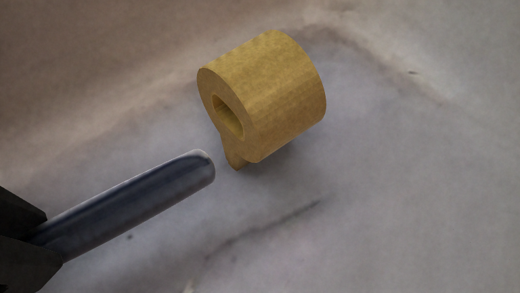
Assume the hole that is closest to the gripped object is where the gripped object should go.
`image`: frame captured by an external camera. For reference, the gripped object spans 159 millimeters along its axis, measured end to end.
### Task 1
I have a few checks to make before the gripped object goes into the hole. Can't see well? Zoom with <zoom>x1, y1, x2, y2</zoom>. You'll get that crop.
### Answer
<zoom>110, 30, 370, 290</zoom>
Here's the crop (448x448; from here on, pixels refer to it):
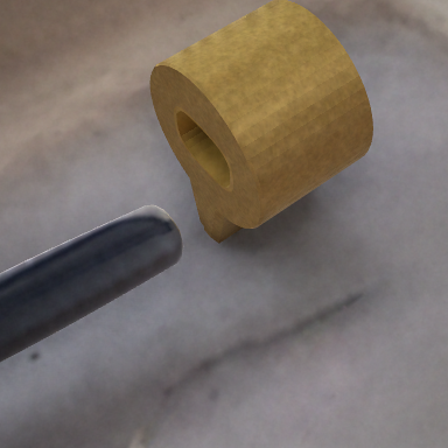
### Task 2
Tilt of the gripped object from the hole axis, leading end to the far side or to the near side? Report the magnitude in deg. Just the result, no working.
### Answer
7 degrees to the near side
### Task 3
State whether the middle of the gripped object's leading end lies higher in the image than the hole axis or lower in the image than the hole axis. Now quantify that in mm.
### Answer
9.8 mm lower
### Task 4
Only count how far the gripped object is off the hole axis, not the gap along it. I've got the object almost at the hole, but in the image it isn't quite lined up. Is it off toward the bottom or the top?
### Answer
bottom
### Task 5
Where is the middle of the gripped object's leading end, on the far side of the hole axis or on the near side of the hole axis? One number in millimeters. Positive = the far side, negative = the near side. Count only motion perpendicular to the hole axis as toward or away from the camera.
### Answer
-3.5
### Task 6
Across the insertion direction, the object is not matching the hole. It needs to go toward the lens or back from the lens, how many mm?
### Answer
Back from the lens, 3.5 mm.
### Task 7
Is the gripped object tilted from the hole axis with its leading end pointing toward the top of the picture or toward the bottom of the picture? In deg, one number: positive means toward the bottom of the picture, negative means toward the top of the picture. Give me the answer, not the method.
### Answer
5
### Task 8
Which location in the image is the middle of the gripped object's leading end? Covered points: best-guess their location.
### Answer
(176, 226)
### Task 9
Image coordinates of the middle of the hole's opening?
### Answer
(202, 149)
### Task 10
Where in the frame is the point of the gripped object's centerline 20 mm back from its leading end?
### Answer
(78, 277)
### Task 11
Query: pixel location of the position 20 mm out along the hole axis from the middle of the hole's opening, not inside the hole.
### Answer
(116, 201)
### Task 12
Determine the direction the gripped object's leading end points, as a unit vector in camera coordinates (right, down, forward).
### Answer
[0.86, -0.45, 0.23]
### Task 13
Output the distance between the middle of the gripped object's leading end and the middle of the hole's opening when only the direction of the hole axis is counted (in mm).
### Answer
13.8
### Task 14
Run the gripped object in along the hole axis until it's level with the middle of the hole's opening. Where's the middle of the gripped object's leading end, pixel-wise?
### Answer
(234, 189)
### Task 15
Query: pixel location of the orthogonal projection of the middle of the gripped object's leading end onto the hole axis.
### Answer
(144, 184)
